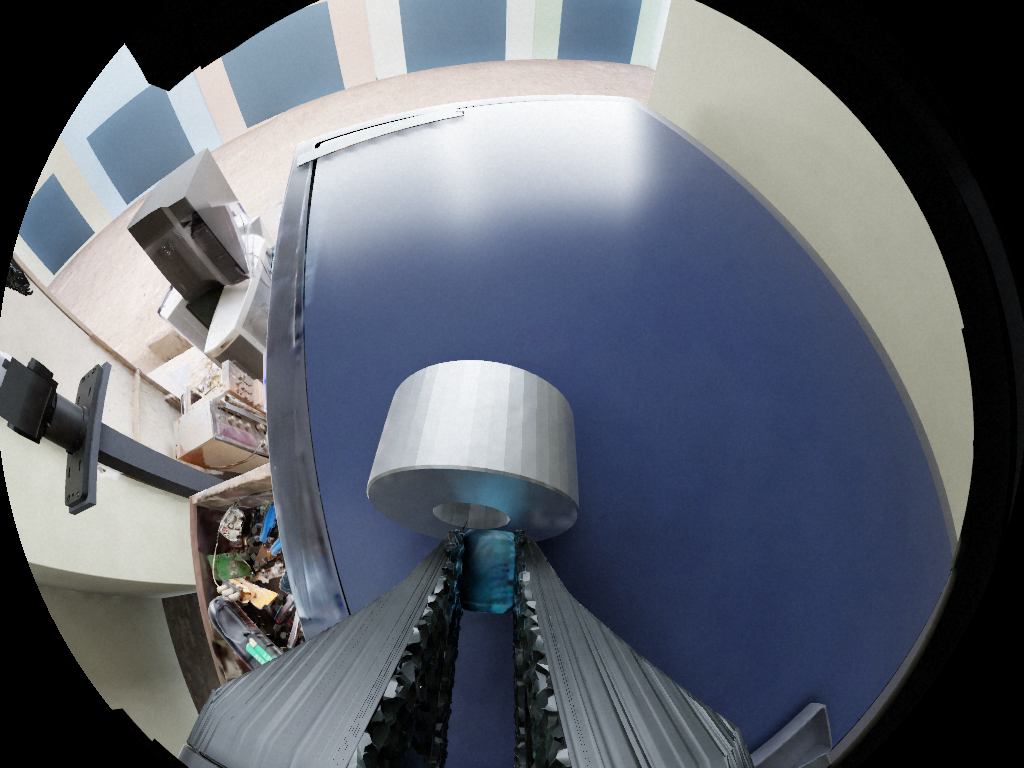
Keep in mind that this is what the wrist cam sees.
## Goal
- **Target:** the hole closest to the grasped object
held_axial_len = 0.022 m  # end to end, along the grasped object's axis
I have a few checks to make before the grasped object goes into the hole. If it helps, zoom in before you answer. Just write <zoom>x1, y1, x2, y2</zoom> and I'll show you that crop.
<zoom>390, 440, 570, 620</zoom>
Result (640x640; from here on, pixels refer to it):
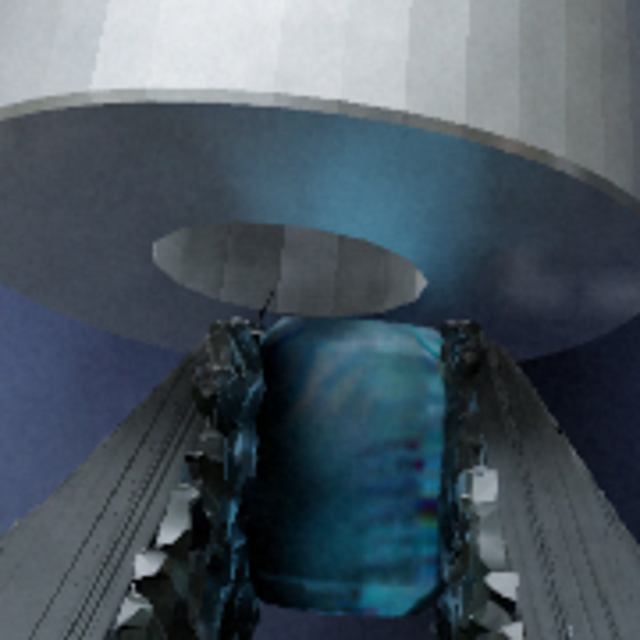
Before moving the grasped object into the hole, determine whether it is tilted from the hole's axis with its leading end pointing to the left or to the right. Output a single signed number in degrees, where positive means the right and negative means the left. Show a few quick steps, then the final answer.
Leading end at x=360, y=327
20 mm back along its center line: x=342, y=580
If it were straight, that would be at x=341, y=580
The difference has a component of 2.9 px to the right
At about 13.76 px/mm, that's 2.9 / 13.76 = 0.2 mm
Its tail end leans asin(0.2 / 20) = 1° that way, so its leading end points to the left
So: -1
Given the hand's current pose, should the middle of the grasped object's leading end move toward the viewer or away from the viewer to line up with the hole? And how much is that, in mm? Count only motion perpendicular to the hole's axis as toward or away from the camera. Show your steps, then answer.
Leading end at x=360, y=327, hole at x=288, y=274
Gap along the axis ≈ 2.8 mm
Pushed straight in, it lands at x=362, y=294
Its miss has a component of 13.5 px away from the viewer
Scale that way ≈ 4.18 px/mm
Offset = 13.5 / 4.18 = 3.2 mm
So: Toward, 3.2 mm
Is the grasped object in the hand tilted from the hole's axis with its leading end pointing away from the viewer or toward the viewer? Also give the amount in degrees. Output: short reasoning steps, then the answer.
If it were straight, the grasped object would be seen about 73° from end-on
It's seen about 84° from end-on
Its tail end leans 84 - 73 = 11° away from the viewer, so its leading end points toward the viewer
So: Toward, 11°
